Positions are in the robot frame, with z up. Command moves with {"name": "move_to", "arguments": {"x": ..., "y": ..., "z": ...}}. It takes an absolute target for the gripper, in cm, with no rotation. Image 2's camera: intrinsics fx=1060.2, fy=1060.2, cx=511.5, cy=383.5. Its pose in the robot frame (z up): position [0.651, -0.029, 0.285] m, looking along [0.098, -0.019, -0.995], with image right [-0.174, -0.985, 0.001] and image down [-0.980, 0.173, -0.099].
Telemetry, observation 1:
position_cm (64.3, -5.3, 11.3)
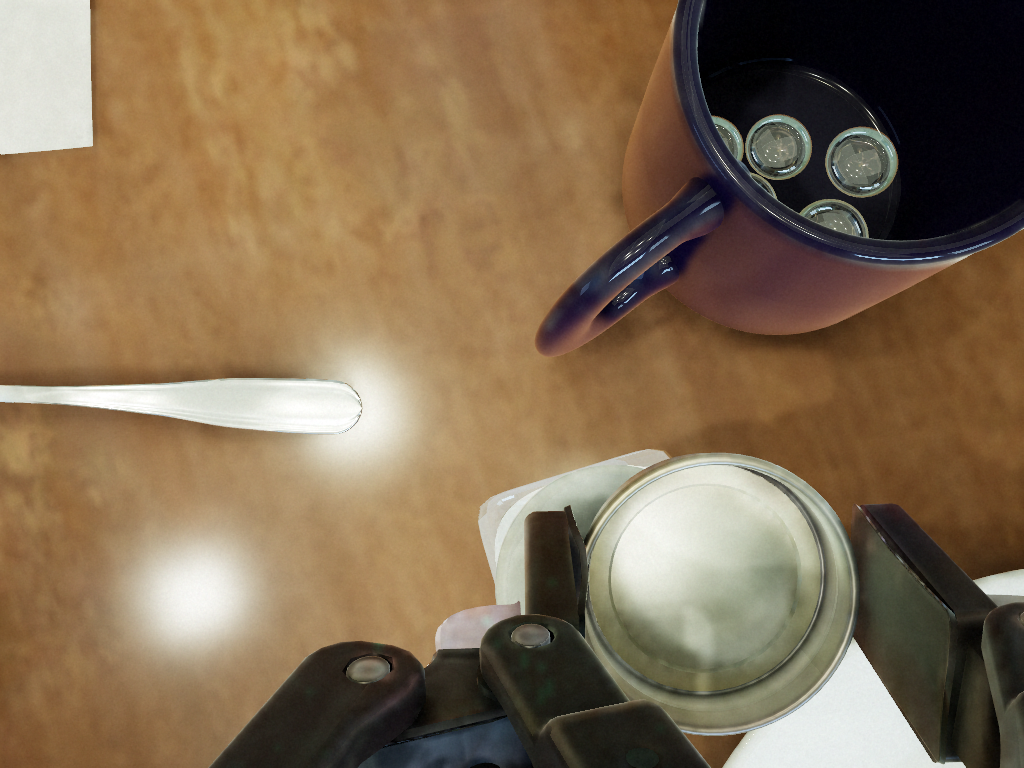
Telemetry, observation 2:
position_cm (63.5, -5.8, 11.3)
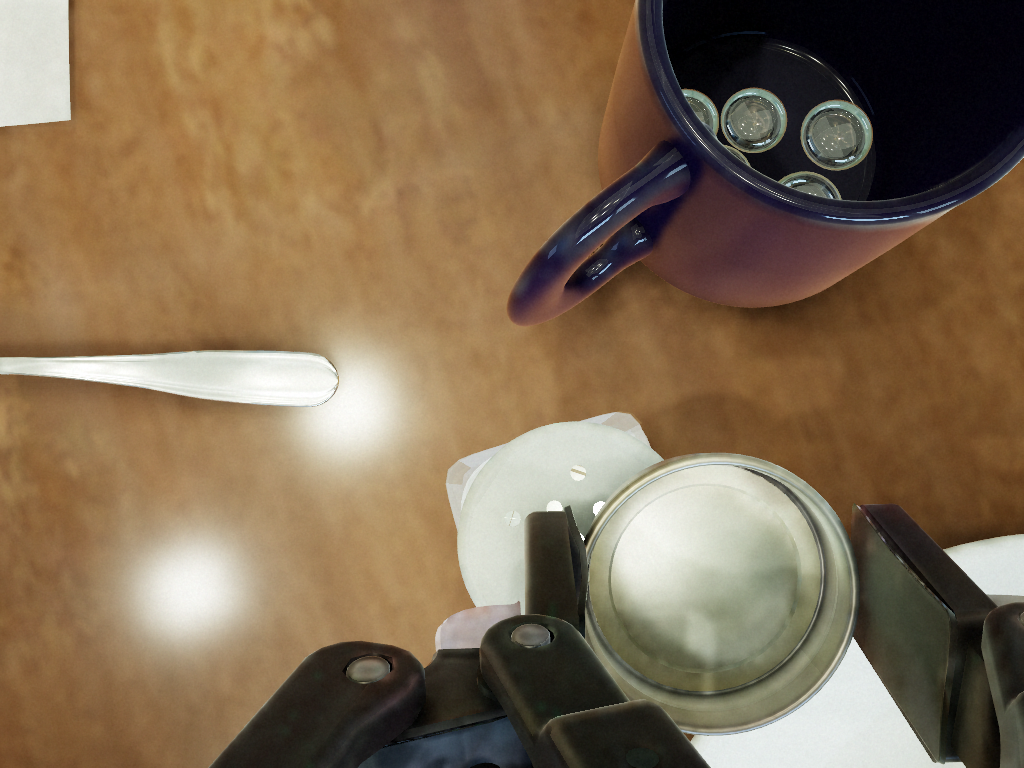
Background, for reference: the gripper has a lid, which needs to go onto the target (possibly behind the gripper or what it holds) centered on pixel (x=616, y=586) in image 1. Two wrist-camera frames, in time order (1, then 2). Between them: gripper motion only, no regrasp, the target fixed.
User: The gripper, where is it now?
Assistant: (63.5, -5.8, 11.3)
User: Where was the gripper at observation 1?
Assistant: (64.3, -5.3, 11.3)
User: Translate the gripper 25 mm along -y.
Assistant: {"name": "move_to", "arguments": {"x": 63.5, "y": -8.3, "z": 11.3}}
